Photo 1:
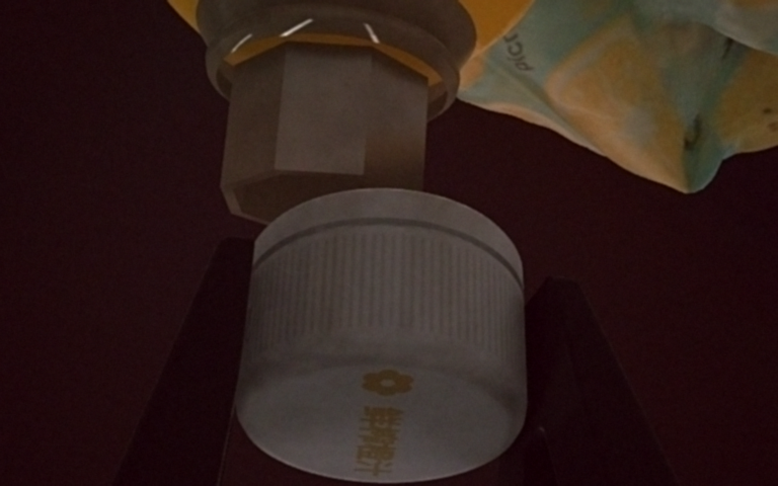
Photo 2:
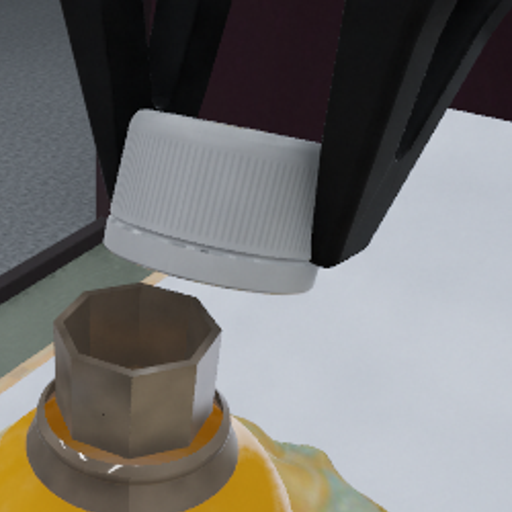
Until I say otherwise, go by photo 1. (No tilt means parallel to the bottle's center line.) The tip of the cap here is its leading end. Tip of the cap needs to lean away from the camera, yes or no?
No

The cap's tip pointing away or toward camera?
away

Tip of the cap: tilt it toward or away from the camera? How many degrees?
Toward, 21°

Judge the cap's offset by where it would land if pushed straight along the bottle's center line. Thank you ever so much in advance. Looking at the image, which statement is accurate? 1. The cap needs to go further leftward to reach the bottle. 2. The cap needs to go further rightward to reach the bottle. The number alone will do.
1

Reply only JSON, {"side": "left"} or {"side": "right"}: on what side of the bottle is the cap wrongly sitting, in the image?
{"side": "right"}

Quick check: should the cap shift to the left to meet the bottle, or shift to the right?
It should shift to the left.

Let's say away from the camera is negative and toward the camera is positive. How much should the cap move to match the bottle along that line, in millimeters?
-6.1 mm

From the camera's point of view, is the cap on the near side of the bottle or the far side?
The near side.
